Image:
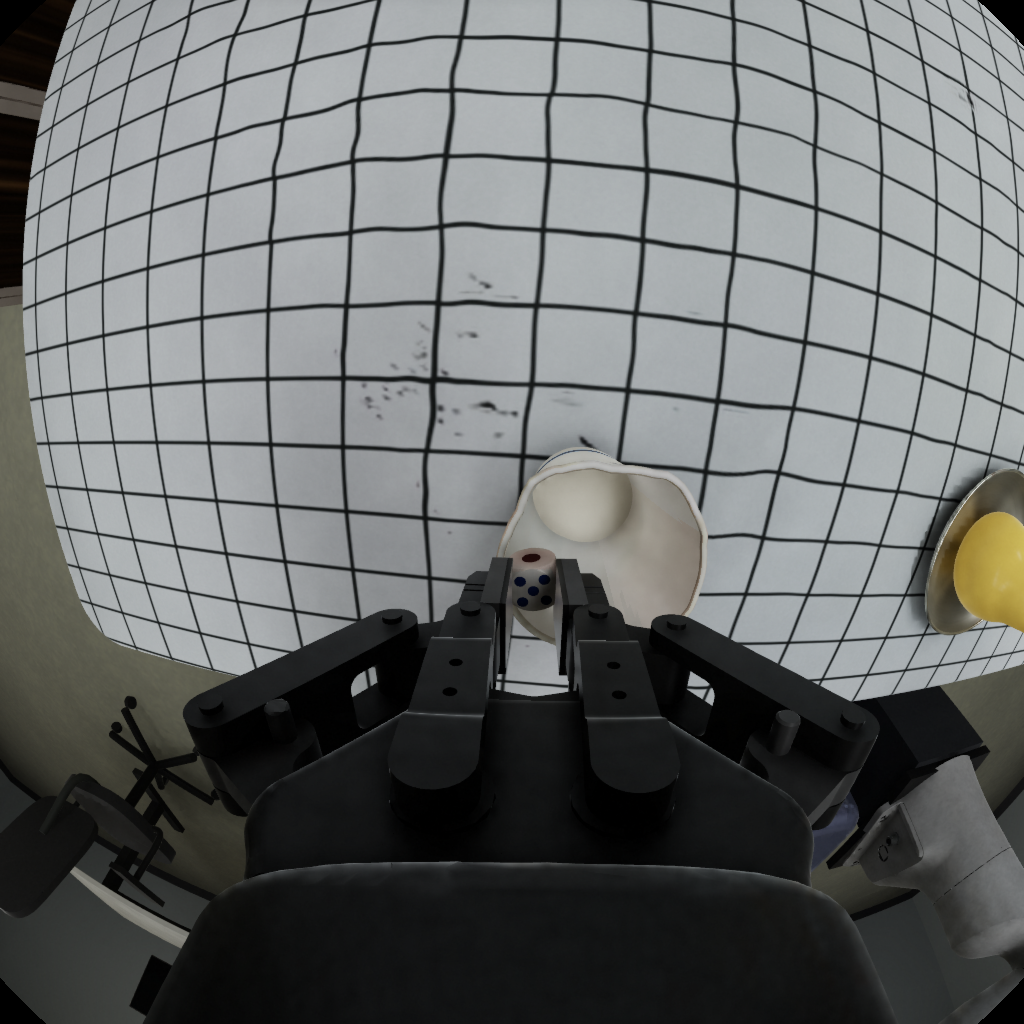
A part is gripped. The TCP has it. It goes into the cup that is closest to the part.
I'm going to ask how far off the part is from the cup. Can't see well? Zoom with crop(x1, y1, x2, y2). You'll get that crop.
crop(220, 320, 770, 870)
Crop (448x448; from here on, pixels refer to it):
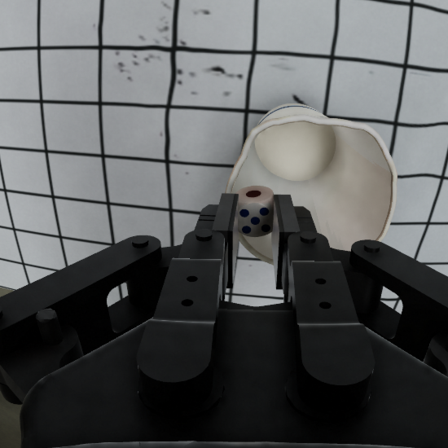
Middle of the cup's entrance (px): [316, 198]
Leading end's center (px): [255, 201]
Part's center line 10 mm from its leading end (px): [255, 213]
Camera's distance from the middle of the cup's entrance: 16.9 cm
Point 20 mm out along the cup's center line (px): [323, 223]
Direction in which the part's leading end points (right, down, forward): [0.05, -0.37, 0.93]
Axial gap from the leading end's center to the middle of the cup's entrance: 0.0010 m
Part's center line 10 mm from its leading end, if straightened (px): [255, 213]
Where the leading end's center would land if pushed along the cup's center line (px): [255, 200]
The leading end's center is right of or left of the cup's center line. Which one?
Left
